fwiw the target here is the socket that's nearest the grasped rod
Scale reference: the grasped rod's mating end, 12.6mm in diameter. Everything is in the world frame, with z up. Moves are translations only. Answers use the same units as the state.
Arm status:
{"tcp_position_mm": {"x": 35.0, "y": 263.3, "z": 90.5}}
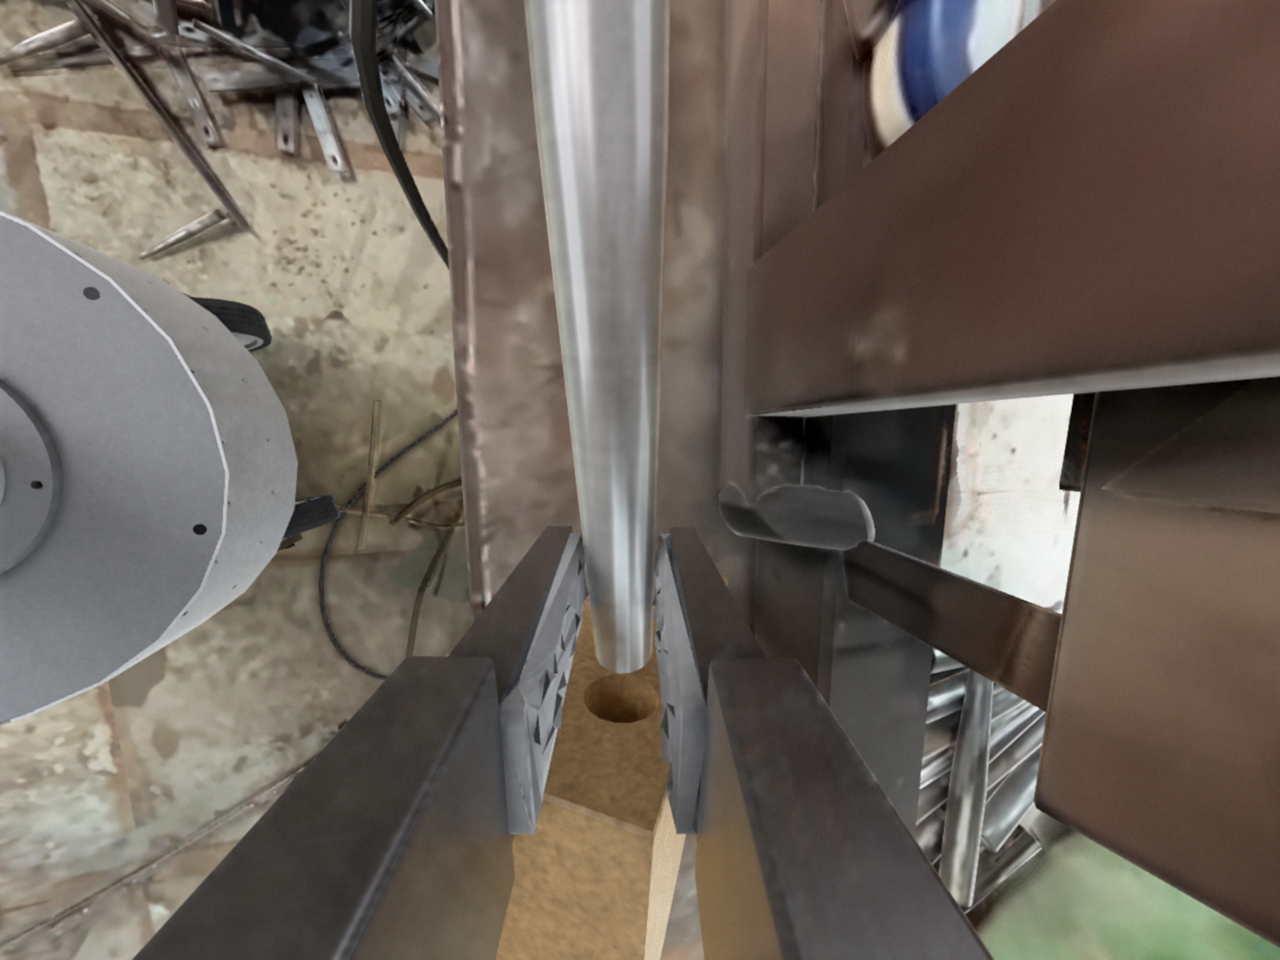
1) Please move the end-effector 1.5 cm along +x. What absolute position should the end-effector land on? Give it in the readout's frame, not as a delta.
{"x": 50.0, "y": 263.3, "z": 90.5}
